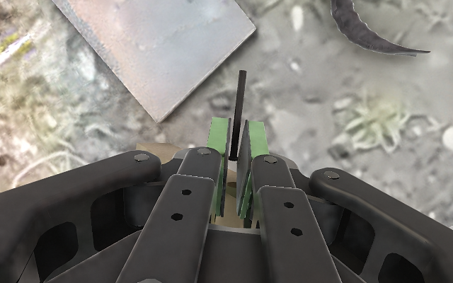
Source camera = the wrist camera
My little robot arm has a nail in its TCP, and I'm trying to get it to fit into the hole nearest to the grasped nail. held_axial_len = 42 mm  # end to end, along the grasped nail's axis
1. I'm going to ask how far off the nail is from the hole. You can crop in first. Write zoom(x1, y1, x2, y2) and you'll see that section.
zoom(150, 100, 270, 220)
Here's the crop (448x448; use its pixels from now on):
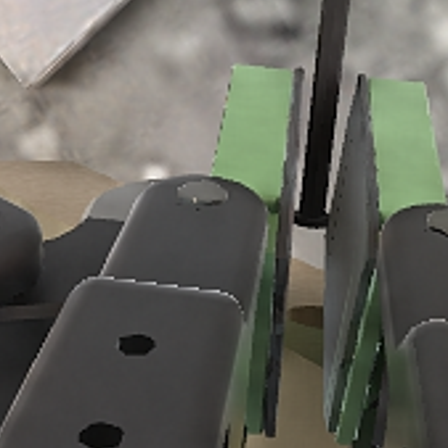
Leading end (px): [310, 223]
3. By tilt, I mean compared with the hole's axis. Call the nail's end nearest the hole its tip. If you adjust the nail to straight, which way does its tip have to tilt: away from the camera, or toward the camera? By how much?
Toward the camera, 5 degrees
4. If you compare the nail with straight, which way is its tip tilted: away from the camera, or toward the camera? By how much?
Away from the camera, 5 degrees
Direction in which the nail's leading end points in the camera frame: [-0.10, 0.97, 0.21]
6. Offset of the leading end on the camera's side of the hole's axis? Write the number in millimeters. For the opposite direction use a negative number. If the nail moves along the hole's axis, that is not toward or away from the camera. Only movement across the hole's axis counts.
0.3
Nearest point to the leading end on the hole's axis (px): [335, 225]
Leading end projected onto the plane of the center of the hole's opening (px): [300, 315]
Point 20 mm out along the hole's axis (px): [342, 167]
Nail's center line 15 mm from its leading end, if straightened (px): [323, 108]
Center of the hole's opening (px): [324, 317]
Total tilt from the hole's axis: 5°
